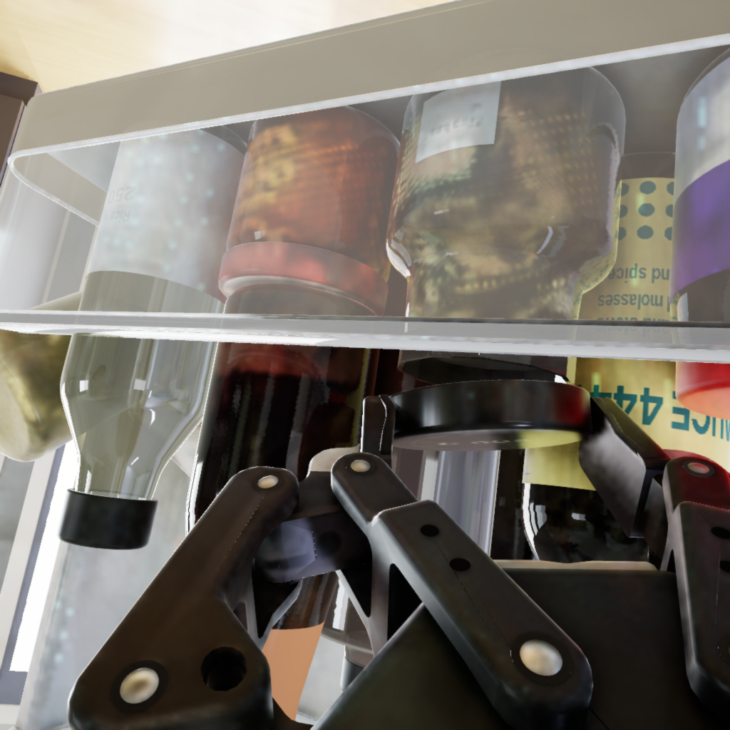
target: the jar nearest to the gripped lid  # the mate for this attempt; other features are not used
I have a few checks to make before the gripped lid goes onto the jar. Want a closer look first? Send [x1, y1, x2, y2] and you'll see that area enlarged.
[310, 260, 620, 570]
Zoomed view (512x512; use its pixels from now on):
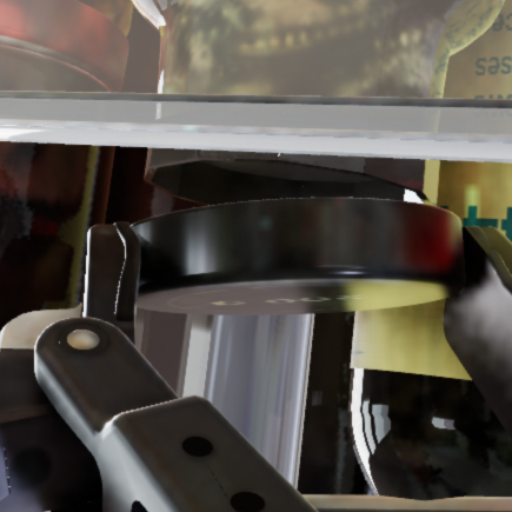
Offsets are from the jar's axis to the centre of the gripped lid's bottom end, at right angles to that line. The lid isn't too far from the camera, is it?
No, it isn't.
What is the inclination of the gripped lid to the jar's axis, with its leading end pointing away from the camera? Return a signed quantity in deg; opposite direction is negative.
1
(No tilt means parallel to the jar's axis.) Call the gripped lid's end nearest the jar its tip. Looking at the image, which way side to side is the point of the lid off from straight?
Left
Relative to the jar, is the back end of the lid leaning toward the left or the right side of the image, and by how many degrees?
Toward the right side, 10 degrees
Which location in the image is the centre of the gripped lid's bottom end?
(283, 232)
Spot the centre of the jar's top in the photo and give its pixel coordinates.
(283, 195)
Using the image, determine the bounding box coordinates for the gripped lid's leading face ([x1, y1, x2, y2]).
[118, 196, 460, 257]
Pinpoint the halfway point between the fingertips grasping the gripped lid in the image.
(281, 269)
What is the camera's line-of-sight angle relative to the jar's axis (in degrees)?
79
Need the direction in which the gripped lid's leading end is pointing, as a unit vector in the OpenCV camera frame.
[-0.01, -0.97, 0.24]
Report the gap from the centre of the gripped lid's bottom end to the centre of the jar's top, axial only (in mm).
7.4
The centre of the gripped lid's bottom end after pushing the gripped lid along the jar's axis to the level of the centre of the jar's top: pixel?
(288, 191)
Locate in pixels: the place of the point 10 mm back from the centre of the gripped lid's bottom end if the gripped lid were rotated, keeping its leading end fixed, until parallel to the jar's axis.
(276, 288)
